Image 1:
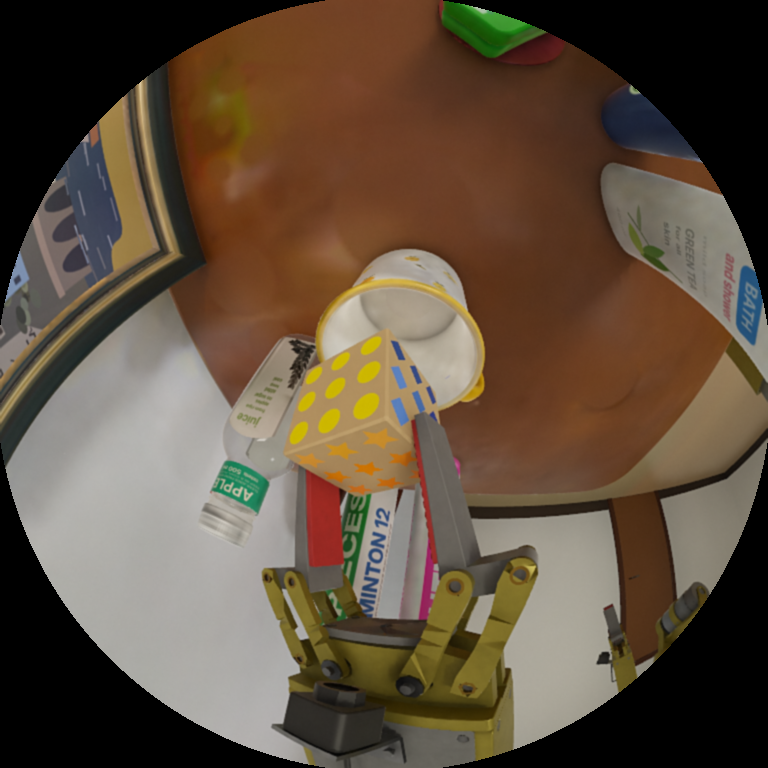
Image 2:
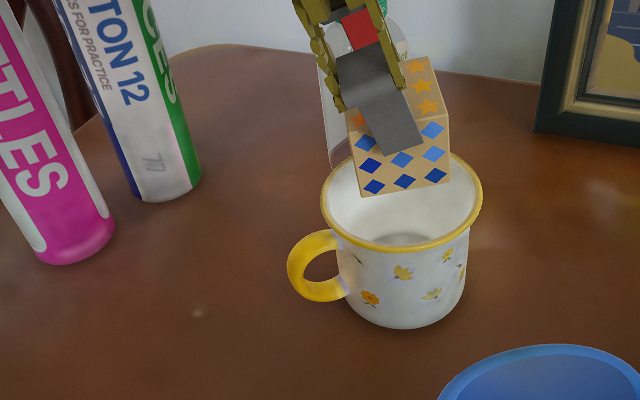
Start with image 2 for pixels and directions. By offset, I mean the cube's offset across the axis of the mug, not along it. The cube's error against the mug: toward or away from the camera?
Away
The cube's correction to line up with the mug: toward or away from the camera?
Toward
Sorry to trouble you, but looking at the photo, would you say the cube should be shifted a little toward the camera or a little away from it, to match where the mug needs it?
toward
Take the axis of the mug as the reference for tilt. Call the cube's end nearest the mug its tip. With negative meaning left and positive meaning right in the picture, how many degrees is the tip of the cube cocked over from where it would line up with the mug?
4°
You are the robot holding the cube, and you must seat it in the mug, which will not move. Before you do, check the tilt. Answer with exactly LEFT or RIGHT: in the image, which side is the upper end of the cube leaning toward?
LEFT
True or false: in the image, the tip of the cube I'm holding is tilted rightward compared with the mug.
True
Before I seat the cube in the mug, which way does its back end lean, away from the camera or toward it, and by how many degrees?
Toward the camera, by 7 degrees.
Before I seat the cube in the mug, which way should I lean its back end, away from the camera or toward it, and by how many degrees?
Away from the camera, by 7 degrees.
